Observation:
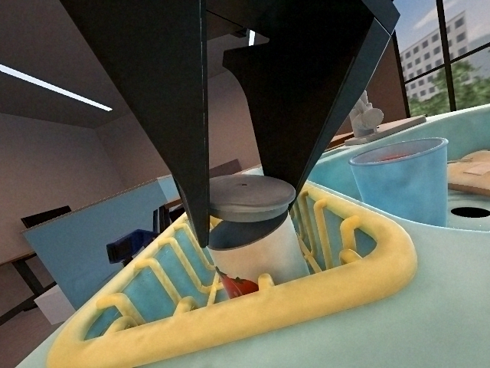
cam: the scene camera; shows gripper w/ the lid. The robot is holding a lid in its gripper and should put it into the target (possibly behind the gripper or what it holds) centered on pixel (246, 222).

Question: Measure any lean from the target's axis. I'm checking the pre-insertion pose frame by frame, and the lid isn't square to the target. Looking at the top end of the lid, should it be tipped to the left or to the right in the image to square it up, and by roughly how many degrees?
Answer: To the left, about 19.9°
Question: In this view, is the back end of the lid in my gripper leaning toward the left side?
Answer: No
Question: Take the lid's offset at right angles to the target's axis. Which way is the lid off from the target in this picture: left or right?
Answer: right
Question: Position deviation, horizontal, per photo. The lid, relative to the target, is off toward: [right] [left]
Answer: Right
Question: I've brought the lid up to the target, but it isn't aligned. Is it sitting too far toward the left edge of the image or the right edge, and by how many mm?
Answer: The right edge, 3 mm
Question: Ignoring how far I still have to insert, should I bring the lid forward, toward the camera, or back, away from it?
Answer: I should bring it back.
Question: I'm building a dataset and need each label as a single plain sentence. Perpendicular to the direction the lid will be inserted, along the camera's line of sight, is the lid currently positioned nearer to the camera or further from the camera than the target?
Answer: It is positioned nearer to the camera.
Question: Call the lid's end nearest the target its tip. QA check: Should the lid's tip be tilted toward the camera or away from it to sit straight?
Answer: The tip should be tilted 10.4° toward the camera.
